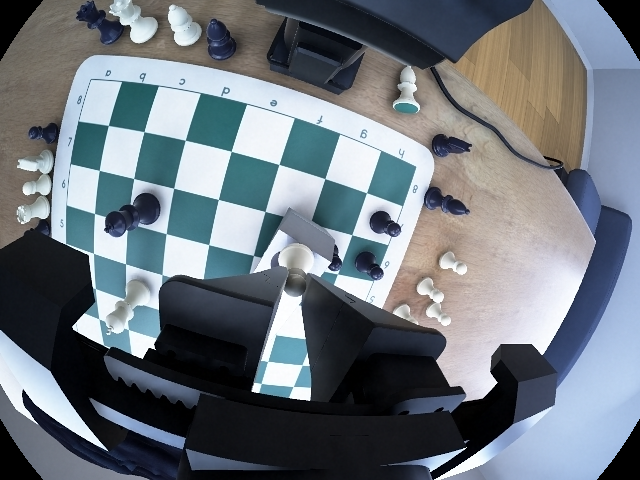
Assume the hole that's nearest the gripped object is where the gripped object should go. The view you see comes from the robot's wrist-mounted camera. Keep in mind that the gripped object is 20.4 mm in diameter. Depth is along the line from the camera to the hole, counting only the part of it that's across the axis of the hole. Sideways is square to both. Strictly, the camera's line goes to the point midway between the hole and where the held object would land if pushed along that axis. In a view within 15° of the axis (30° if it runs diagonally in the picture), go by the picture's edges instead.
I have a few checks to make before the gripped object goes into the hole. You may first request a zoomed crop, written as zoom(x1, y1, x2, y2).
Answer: zoom(240, 200, 360, 320)
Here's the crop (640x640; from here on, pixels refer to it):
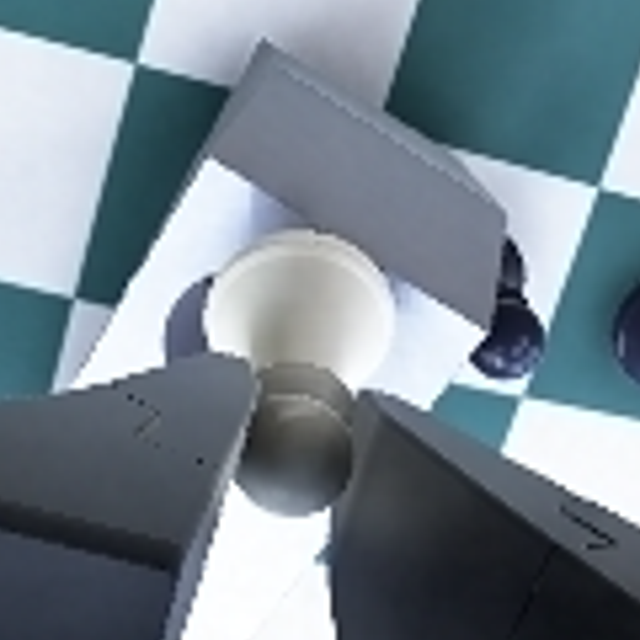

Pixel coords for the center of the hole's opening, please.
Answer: [256, 356]

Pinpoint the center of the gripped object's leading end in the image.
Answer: [300, 308]

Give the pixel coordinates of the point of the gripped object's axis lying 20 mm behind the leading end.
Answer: [294, 415]

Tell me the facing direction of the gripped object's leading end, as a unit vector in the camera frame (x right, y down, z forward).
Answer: [-0.05, -0.46, 0.89]

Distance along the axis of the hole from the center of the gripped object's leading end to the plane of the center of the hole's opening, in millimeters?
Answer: 3.2 mm

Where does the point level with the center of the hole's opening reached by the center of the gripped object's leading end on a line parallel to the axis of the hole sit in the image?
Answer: [305, 296]

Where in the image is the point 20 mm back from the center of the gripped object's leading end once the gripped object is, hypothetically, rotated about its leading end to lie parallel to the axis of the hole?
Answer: [259, 396]

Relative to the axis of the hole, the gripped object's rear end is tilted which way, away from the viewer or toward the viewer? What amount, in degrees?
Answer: 1° away

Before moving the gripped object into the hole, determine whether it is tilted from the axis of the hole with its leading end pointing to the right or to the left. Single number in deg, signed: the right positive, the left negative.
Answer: -11

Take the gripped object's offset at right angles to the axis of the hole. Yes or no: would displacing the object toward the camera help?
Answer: No

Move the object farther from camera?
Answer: Yes
